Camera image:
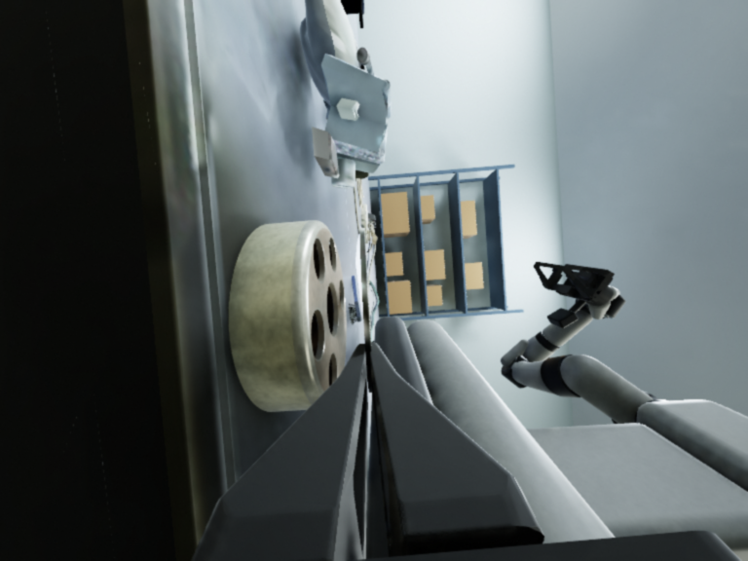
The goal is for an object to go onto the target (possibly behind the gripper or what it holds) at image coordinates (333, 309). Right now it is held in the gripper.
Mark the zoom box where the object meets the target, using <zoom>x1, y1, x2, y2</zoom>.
<zoom>140, 140, 500, 500</zoom>
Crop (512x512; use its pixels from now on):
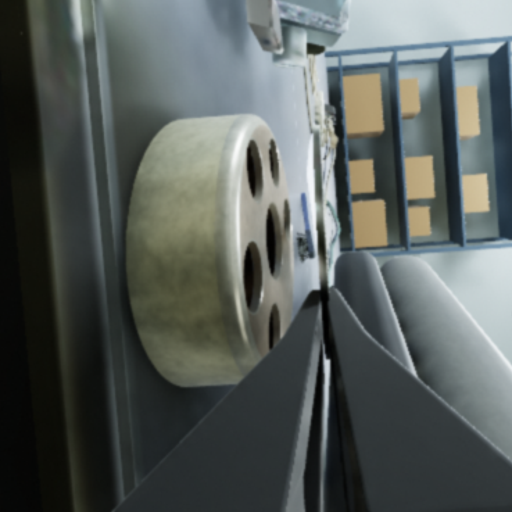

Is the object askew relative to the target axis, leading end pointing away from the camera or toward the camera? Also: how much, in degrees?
3° toward
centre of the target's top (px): (275, 240)
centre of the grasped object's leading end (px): (320, 237)
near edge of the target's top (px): (236, 243)
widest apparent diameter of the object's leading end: 234 px
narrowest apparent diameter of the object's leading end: 6 px
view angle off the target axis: 78°
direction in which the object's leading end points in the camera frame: [-1.00, 0.06, -0.03]
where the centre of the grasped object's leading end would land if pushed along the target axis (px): (275, 240)
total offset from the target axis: 0.6 mm
